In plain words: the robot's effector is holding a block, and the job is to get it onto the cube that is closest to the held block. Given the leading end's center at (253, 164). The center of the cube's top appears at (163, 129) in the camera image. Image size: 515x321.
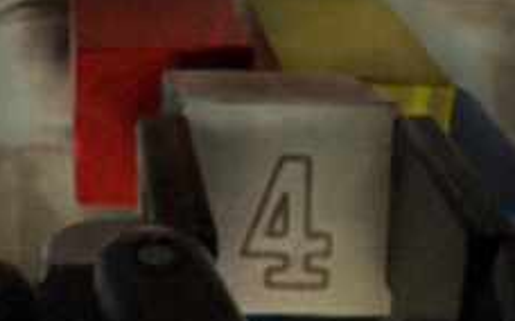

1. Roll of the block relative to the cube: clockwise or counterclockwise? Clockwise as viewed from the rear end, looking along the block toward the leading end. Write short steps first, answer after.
Across its leading end, its midline runs from (159, 162) to (348, 166)
Matched to the cube, that would run from (159, 165) to (348, 164)
So it's rolled about 2° clockwise
Answer: clockwise
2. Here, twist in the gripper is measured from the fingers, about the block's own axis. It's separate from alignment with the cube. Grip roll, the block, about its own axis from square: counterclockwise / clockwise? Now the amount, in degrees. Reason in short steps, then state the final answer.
Across its leading end, its midline runs from (159, 162) to (348, 166)
Square in the fingers, that would run from (159, 164) to (348, 164)
So it's rolled about 1° clockwise
Answer: 1° clockwise
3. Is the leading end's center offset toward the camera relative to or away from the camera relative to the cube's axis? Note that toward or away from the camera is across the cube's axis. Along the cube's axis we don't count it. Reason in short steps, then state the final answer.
Leading end at (253, 164), cube at (163, 129)
Gap along the axis ≈ 12.2 mm
Pushed straight on, it lands at (242, 132)
Its miss has a component of 22.6 px away from the camera
Scale that way ≈ 5.54 px/mm
Offset = 22.6 / 5.54 = 4.1 mm
Answer: away
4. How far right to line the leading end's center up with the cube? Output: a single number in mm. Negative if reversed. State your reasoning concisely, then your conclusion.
Leading end at (253, 164), cube at (163, 129)
Gap along the axis ≈ 12.2 mm
Pushed straight on, it lands at (242, 132)
Its miss has a component of 76.0 px right
Scale that way ≈ 6.15 px/mm
Offset = 76.0 / 6.15 = 12.4 mm
Answer: -12.4
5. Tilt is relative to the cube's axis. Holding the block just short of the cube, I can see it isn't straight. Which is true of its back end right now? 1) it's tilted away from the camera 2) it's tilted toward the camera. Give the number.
2
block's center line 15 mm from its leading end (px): (270, 186)
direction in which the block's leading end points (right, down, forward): [0.02, -0.15, 0.99]
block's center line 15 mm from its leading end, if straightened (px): (269, 210)
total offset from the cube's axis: 13.0 mm
